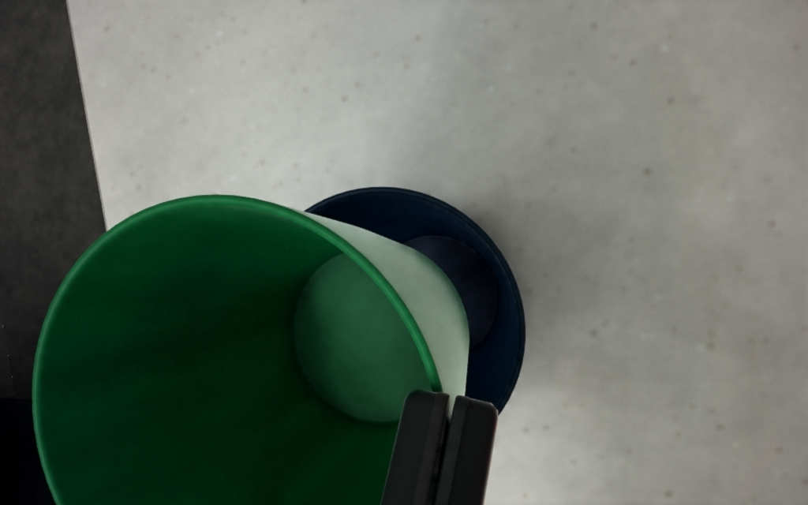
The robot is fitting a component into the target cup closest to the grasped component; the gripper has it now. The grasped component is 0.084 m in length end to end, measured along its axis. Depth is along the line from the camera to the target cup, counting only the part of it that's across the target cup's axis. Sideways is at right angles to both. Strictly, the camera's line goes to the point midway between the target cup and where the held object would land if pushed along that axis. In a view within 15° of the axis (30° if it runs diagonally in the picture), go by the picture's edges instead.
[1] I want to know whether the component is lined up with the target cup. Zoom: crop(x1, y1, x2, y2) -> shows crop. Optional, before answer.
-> crop(160, 45, 620, 505)
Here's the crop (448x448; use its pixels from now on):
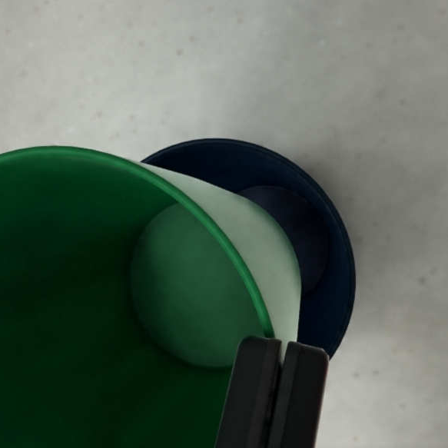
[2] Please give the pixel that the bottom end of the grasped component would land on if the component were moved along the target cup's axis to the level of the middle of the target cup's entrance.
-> [214, 279]
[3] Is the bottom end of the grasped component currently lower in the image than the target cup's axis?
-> yes
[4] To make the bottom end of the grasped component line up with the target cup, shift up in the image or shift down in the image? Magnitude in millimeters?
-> up, 0.7 mm
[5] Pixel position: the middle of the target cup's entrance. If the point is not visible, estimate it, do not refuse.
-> [213, 277]
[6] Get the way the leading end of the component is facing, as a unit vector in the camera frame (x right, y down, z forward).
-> [0.28, -0.10, 0.95]
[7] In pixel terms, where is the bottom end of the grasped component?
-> [211, 281]
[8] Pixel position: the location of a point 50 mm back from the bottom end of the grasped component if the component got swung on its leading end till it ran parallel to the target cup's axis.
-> [151, 315]
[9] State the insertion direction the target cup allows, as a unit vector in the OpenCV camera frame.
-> [0.23, -0.05, 0.97]
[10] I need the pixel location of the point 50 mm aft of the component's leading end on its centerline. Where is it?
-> [138, 328]
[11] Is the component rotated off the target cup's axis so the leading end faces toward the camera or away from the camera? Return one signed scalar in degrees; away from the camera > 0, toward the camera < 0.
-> -5
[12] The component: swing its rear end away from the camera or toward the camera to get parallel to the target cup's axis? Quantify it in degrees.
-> toward, 5 deg
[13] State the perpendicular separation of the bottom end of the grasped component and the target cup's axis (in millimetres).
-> 0.7 mm
